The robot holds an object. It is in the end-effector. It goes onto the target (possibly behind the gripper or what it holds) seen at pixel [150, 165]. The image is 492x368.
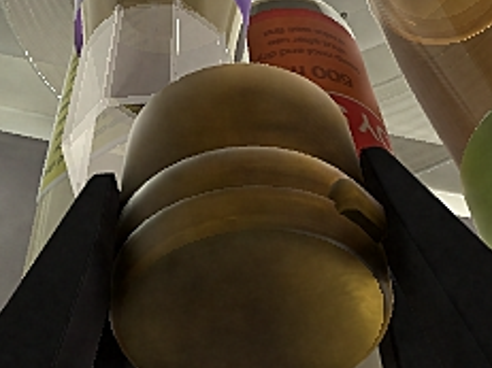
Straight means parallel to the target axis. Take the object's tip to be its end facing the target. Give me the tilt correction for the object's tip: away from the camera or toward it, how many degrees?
Toward the camera, 3°
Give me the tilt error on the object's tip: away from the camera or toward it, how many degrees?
Away from the camera, 3°
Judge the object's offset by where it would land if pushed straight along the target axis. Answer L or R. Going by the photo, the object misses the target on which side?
R
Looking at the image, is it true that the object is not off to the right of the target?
No
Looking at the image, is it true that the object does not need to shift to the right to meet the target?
Yes
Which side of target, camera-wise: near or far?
Near.
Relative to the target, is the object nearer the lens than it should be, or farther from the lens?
Nearer
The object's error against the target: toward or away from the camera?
Toward
